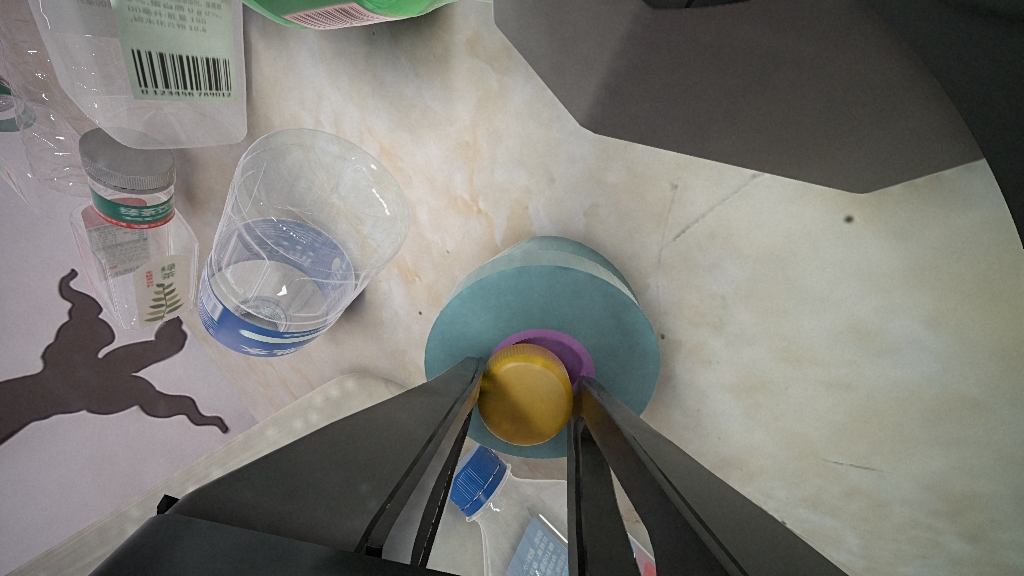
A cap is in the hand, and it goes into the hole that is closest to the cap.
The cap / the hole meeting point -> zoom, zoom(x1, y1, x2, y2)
zoom(420, 280, 640, 500)
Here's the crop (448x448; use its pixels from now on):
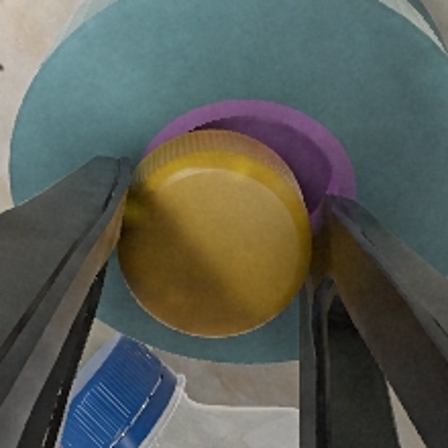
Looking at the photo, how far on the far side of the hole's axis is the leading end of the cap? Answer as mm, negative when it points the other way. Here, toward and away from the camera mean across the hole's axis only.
1
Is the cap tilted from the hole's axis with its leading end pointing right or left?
Left
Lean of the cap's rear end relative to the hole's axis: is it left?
No
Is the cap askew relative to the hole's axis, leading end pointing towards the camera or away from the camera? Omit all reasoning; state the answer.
Away
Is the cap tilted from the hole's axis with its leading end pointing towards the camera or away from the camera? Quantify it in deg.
15 degrees away
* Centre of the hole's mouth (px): (244, 195)
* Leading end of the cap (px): (212, 218)
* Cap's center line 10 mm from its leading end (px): (215, 247)
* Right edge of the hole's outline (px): (337, 196)
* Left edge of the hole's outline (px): (152, 194)
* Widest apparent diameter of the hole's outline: 184 px
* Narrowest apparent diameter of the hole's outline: 150 px
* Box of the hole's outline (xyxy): [153, 116, 337, 266]
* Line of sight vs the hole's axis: 38 degrees
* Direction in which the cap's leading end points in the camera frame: [-0.01, -0.14, 0.99]
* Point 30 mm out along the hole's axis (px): (249, 343)
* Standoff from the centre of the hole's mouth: 5 mm
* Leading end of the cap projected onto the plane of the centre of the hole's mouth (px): (212, 198)
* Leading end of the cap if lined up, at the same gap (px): (244, 215)
